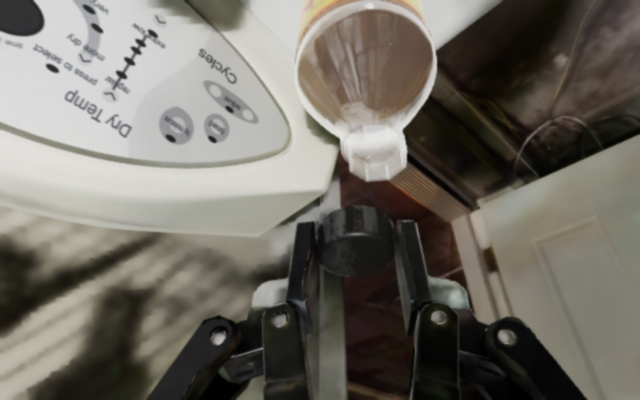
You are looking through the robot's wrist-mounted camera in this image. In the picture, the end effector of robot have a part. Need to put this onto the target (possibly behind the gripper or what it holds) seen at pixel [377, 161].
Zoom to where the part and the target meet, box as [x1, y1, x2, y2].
[240, 110, 420, 290]
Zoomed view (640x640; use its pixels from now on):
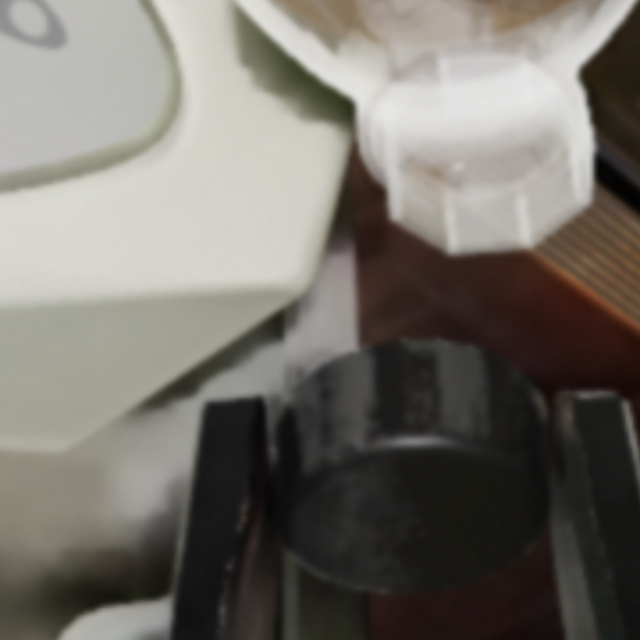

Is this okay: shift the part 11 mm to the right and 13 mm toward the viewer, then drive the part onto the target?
Yes. It's already straight, so go ahead.

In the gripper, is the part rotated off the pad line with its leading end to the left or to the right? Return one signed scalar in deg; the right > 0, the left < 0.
-1

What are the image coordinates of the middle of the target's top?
(489, 183)

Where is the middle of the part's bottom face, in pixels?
(409, 425)

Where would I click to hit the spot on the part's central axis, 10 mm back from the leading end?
(413, 500)

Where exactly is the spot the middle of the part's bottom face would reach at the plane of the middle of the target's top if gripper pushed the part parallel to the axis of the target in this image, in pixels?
(399, 270)

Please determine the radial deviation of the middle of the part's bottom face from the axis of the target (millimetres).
17 mm
